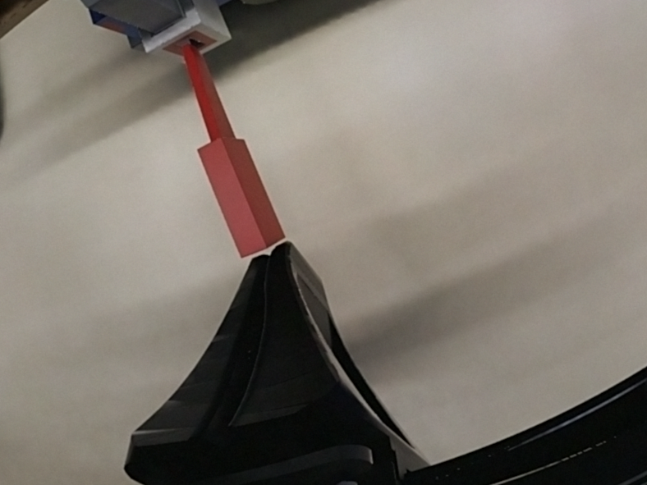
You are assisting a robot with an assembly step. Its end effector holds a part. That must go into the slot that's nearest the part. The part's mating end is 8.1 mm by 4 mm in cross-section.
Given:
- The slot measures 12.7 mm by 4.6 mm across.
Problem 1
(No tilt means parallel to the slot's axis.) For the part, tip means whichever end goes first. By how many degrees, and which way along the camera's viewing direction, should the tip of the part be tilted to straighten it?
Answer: 5.1° toward the camera

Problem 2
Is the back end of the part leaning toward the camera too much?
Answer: Yes

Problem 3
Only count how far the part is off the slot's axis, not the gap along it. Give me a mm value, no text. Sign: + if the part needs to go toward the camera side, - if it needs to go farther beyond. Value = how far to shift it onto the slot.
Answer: -6.4

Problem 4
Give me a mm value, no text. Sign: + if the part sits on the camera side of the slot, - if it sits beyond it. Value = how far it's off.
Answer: 6.4

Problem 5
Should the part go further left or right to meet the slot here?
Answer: right

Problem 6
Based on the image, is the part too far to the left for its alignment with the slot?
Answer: Yes
